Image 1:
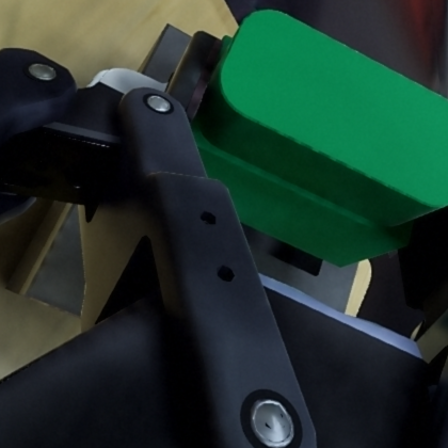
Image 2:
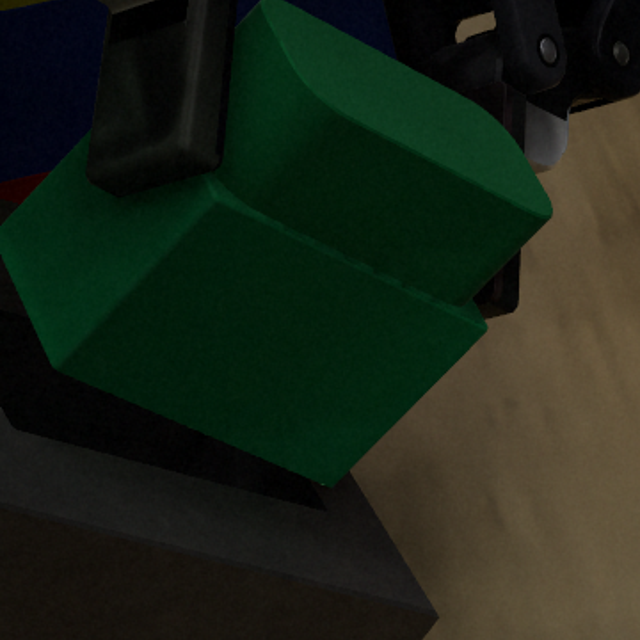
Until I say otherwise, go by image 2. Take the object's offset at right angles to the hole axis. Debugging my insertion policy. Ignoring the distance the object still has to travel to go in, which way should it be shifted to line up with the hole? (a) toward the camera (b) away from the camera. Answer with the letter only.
b
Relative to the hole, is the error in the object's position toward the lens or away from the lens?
Toward the lens
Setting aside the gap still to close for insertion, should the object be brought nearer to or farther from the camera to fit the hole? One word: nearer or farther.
farther
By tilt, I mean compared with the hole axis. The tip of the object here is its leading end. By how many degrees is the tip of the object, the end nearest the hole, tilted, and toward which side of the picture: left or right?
7.2° to the left
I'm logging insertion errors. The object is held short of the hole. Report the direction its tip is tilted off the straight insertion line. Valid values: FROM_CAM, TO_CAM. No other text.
TO_CAM
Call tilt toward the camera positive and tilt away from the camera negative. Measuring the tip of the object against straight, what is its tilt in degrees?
+1.7°
